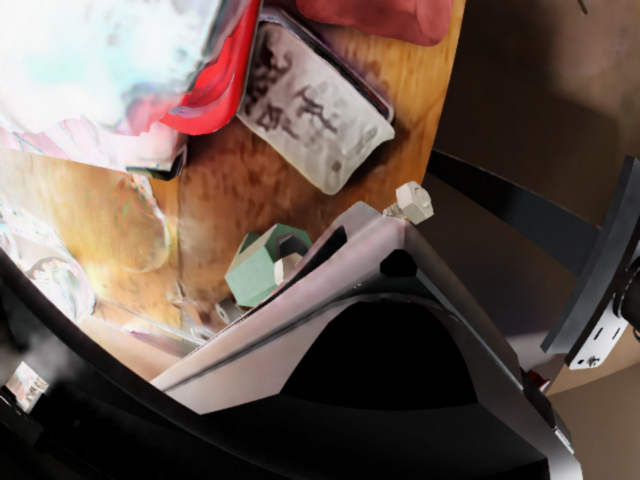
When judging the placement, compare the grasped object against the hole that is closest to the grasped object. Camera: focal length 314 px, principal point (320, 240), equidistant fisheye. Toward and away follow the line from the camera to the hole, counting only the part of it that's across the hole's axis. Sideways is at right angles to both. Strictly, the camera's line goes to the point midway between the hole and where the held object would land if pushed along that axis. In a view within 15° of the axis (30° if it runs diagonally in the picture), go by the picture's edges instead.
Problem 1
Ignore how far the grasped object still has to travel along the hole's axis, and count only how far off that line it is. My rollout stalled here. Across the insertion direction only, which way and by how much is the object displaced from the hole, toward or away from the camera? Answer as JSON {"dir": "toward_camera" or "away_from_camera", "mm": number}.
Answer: {"dir": "toward_camera", "mm": 11.6}
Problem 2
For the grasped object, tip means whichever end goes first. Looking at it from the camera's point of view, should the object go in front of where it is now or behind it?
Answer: behind
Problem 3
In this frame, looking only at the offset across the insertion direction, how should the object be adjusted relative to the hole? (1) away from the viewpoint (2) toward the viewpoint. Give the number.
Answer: 1
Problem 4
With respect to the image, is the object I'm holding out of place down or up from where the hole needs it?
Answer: down
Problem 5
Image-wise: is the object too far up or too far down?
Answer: Too far down
